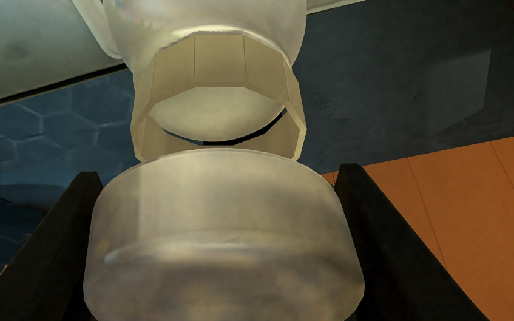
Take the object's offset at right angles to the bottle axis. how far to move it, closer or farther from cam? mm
farther, 6.4 mm
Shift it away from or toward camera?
Away
